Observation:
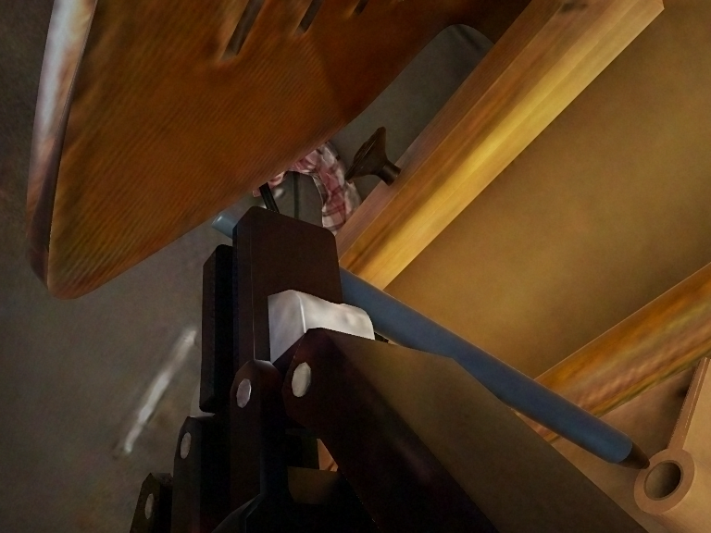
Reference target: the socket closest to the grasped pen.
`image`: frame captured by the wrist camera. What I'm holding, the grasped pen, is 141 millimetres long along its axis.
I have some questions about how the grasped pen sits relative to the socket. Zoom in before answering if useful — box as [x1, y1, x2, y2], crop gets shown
[510, 333, 710, 533]
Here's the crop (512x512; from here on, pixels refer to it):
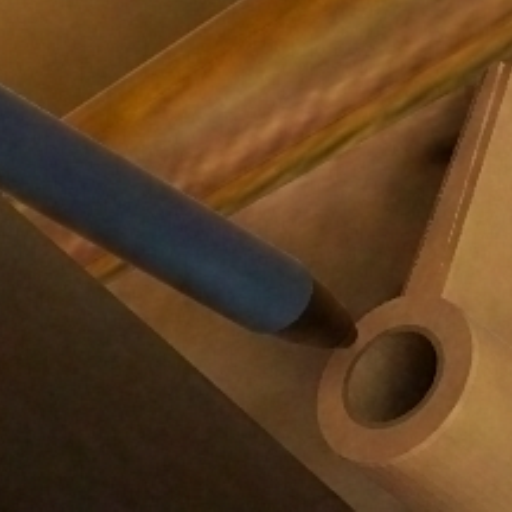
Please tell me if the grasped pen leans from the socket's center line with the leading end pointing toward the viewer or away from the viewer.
away
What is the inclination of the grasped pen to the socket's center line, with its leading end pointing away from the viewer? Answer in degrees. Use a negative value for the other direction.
12.2
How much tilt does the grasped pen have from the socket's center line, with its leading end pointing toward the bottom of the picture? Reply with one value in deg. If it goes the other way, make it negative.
-5.4
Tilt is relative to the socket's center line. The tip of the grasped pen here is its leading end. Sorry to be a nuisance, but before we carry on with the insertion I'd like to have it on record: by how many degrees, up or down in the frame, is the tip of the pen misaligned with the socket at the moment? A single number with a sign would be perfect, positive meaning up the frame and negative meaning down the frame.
+5.4°
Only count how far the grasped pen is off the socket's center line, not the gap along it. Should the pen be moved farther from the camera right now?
No
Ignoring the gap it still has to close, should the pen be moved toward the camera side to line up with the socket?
Yes
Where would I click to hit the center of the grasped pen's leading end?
(347, 336)
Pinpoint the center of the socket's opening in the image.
(391, 376)
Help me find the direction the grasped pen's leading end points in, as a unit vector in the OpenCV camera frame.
[0.81, 0.48, 0.34]
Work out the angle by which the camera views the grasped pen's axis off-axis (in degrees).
42.4°
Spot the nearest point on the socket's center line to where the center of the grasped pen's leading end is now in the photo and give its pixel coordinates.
(371, 360)
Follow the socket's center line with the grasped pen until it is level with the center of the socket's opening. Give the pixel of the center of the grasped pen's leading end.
(367, 351)
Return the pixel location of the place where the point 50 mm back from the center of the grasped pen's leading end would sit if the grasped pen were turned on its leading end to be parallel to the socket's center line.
(9, 82)
